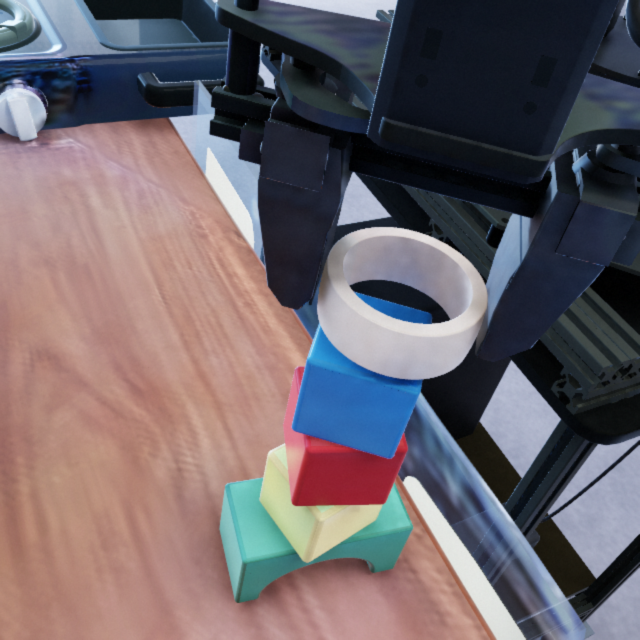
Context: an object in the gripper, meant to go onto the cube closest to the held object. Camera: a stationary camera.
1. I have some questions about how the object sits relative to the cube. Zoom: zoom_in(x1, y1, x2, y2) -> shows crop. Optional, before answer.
zoom_in(290, 210, 540, 460)
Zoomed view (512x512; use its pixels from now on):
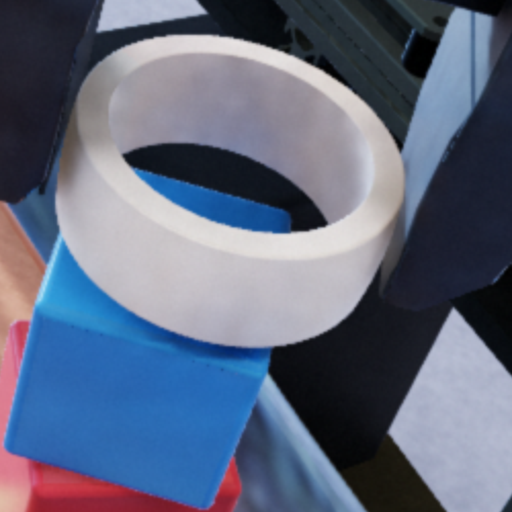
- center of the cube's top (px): (171, 254)
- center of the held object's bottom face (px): (212, 227)
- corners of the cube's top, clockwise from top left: (86, 149), (295, 208), (270, 373), (32, 305)
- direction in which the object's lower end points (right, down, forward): [-0.16, 0.73, 0.66]
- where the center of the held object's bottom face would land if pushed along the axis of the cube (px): (206, 242)
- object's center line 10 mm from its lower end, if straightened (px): (231, 168)
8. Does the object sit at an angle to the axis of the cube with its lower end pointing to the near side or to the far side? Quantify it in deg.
1° to the near side
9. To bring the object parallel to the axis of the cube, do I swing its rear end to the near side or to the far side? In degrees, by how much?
1° to the near side
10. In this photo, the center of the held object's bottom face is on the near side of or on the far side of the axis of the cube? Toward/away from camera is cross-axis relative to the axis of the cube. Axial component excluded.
far side
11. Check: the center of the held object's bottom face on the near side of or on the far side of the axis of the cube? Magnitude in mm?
4.1 mm to the far side
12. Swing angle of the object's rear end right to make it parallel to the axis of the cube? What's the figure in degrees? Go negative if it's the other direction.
+1
